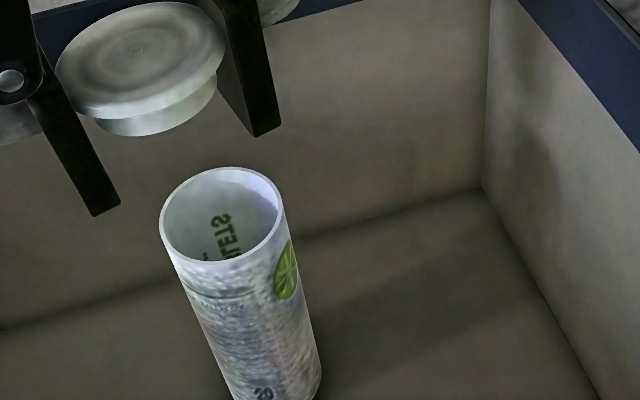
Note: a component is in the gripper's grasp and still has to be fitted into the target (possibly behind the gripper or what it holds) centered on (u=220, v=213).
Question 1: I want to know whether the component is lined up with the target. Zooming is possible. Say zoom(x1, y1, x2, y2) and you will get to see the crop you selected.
zoom(0, 20, 380, 400)
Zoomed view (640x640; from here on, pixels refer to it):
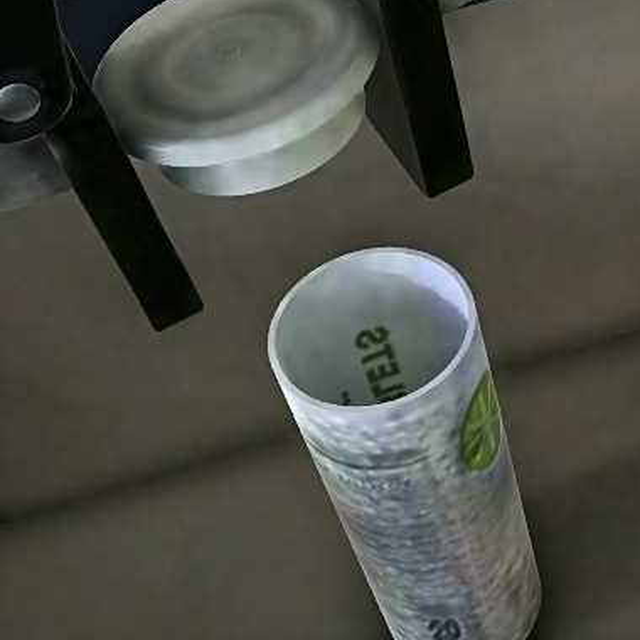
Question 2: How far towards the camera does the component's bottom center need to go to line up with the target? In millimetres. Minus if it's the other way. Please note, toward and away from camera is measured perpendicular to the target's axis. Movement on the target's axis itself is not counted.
8
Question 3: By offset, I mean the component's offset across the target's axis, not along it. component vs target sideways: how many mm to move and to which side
5 mm, right
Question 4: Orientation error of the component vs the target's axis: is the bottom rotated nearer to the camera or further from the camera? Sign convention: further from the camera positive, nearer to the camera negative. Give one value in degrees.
-4
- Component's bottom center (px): (259, 121)
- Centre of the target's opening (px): (371, 326)
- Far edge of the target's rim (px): (346, 258)
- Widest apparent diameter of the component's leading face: 220 px
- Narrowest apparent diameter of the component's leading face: 128 px
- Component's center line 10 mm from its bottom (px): (233, 56)
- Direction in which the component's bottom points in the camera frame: [0.17, 0.68, 0.72]
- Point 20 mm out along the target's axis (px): (338, 229)
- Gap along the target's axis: 35 mm
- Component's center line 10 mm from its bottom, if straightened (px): (236, 59)
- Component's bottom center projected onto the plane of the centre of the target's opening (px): (324, 297)
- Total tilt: 4 deg
